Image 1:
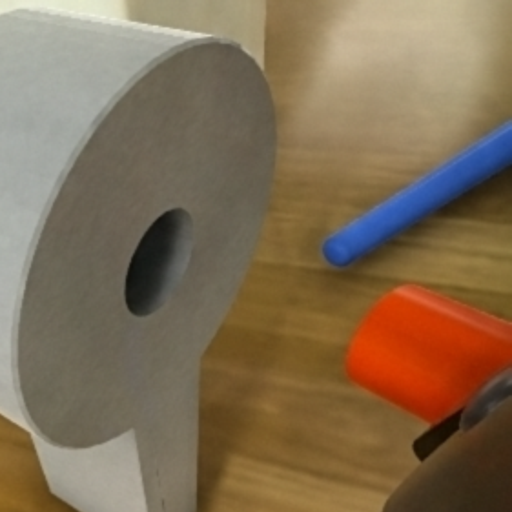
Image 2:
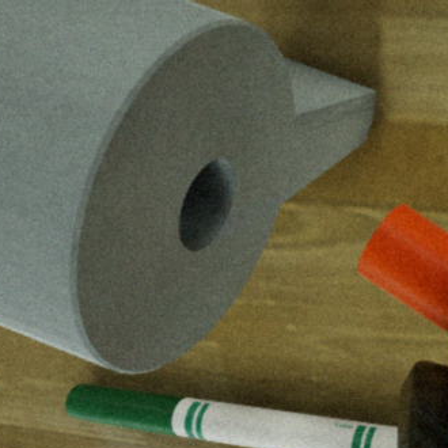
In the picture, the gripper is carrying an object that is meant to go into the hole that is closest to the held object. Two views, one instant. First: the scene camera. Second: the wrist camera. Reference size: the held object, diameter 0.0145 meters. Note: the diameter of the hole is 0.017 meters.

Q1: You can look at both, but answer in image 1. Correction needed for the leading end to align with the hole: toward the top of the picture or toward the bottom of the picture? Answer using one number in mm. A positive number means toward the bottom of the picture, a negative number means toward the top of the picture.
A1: 1.8
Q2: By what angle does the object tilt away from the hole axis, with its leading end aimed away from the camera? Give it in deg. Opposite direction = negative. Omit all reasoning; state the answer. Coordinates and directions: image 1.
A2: 12
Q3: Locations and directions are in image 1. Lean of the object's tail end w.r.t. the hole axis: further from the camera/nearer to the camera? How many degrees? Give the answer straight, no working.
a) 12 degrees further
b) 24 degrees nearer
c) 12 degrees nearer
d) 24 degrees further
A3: c
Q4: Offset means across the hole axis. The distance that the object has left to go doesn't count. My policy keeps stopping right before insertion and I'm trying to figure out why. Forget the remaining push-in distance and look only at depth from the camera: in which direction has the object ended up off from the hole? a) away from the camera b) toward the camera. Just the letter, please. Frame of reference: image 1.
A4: a
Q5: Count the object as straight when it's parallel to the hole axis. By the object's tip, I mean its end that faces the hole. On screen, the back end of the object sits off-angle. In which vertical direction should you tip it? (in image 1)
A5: Up
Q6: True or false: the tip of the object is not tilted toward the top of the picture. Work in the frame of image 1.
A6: False
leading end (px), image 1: (384, 335)
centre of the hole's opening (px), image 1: (160, 263)
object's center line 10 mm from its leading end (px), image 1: (459, 370)
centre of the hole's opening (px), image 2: (208, 205)
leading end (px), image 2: (381, 238)
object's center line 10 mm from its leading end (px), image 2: (429, 270)
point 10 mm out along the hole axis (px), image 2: (260, 225)
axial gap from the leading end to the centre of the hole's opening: 30.9 mm
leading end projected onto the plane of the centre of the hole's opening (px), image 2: (219, 177)
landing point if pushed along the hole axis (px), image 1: (179, 257)
